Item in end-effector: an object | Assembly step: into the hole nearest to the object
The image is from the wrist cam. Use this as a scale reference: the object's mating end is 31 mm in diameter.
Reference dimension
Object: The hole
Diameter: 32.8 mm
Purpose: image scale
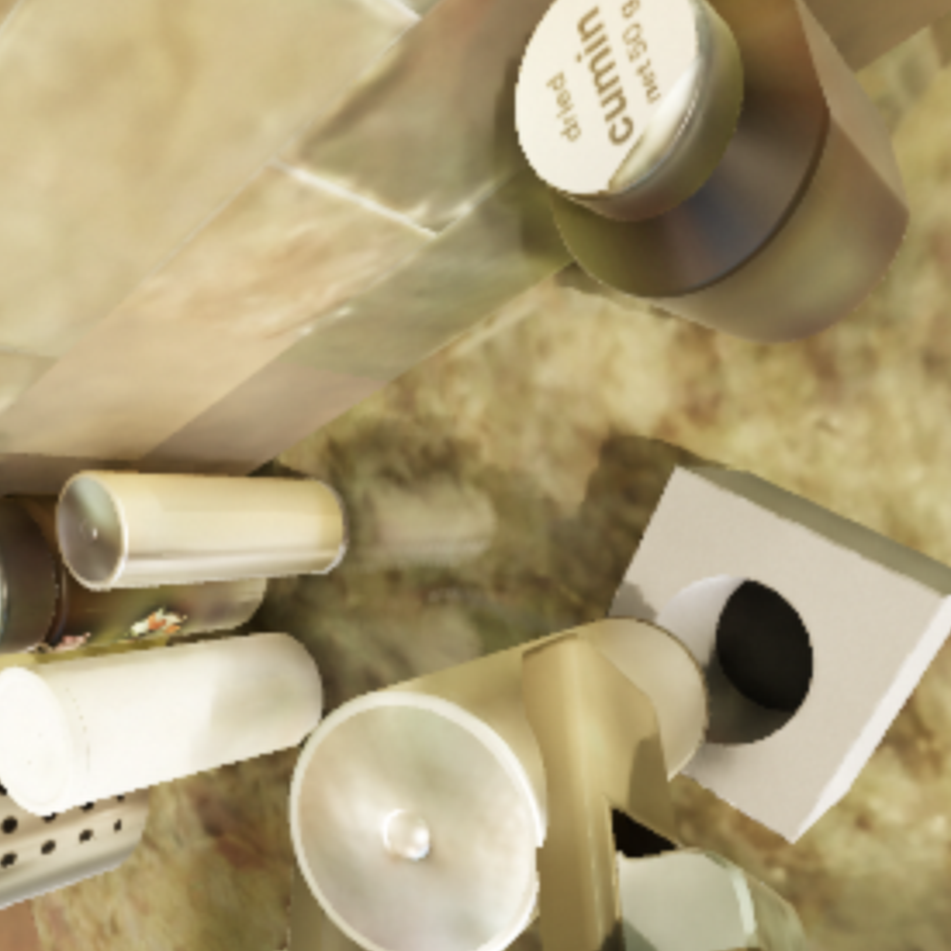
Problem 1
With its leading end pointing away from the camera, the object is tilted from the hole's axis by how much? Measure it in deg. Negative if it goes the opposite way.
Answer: 8.3
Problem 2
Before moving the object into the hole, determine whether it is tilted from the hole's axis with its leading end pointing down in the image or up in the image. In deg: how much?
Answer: 3.3 deg up
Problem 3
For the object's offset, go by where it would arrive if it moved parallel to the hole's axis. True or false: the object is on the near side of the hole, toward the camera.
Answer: False
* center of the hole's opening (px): [725, 662]
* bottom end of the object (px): [622, 703]
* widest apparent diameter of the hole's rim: 170 px
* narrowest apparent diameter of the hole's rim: 165 px
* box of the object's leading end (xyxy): [540, 615, 710, 787]
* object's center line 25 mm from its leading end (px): [575, 731]
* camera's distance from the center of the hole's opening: 19.2 cm
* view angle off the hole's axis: 20.8 deg
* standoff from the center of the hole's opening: 26.1 mm
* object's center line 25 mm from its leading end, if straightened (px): [552, 729]
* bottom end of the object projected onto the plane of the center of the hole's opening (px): [678, 682]
